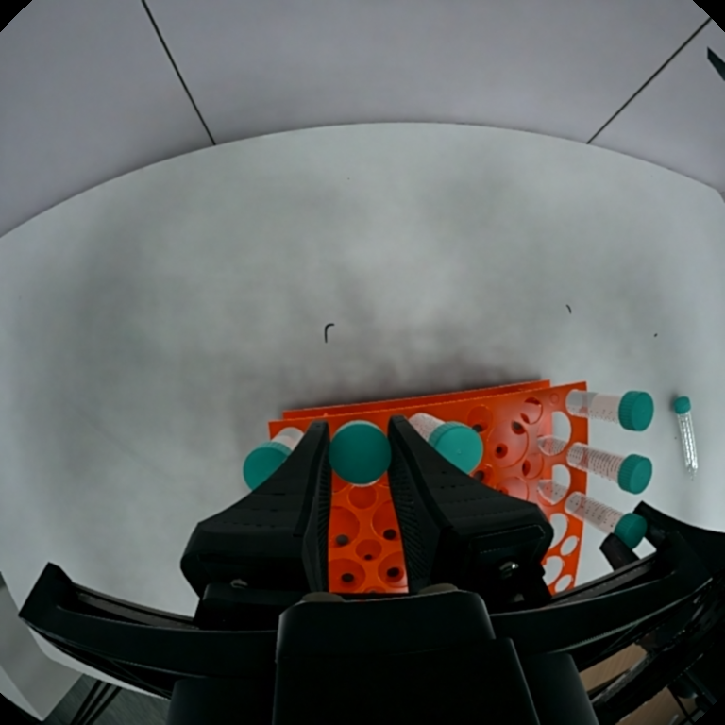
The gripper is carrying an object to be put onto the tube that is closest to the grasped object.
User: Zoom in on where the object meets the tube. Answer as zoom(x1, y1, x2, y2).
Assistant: zoom(290, 370, 430, 510)
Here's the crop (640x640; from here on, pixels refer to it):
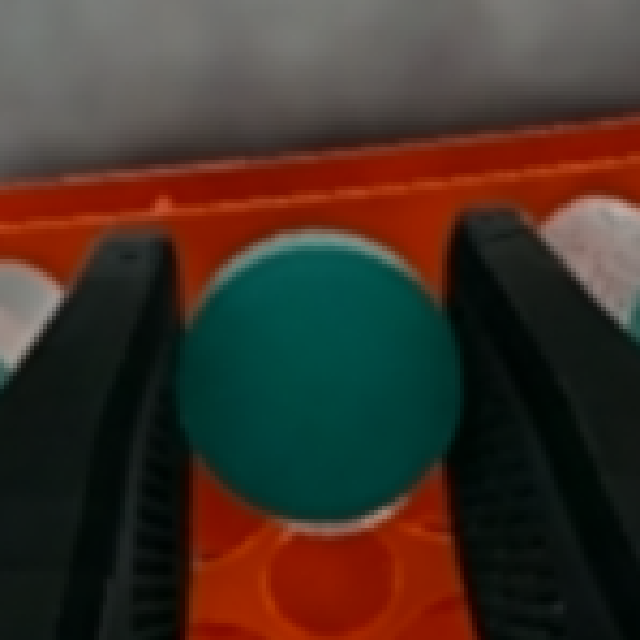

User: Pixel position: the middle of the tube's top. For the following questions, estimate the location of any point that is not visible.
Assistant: [329, 439]

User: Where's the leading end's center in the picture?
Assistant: [316, 366]

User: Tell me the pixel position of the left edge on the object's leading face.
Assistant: [180, 366]

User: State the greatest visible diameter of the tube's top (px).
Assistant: 203

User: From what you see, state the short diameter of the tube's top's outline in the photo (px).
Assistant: 191

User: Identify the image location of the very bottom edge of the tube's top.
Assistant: [329, 534]

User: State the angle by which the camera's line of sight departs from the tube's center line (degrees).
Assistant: 16

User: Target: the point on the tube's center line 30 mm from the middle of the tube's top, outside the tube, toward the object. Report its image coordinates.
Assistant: [356, 565]

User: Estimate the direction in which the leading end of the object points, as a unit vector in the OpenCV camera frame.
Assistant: [-0.04, 0.10, 0.99]

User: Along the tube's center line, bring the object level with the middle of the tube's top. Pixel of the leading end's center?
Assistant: [313, 353]

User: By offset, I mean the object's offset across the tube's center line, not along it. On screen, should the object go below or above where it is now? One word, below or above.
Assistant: below

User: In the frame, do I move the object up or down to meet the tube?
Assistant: down

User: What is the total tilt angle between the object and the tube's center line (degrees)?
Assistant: 4
